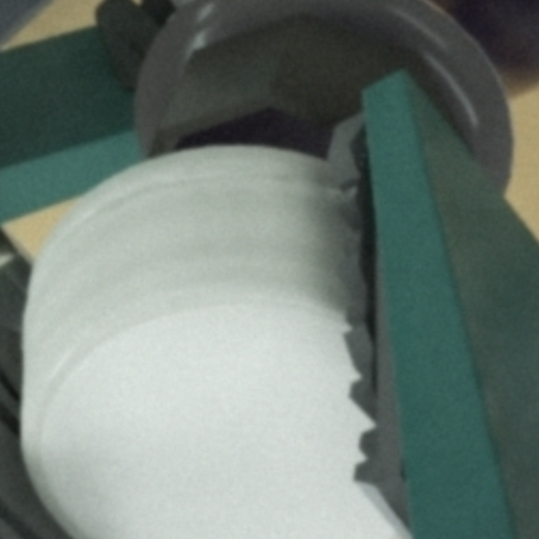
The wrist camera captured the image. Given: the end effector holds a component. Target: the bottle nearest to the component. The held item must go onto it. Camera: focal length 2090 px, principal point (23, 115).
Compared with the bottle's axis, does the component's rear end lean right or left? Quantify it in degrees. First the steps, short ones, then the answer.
Leading end at (232, 304)
10 mm back along its center line: (235, 381)
If it were straight, that would be at (204, 374)
The difference has a component of 30.9 px right
At about 11.64 px/mm, that's 30.9 / 11.64 = 2.7 mm
Its rear end leans asin(2.7 / 10) = 16° that way, so its leading end points left
Answer: 16° right
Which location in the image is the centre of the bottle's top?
(285, 234)
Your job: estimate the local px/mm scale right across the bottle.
10.6
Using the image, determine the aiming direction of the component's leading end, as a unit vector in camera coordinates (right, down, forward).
[0.05, -0.59, 0.80]
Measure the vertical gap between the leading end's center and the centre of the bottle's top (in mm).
12.2
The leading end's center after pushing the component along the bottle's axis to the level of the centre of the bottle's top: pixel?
(262, 225)
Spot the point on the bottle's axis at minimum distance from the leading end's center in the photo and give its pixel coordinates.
(255, 313)
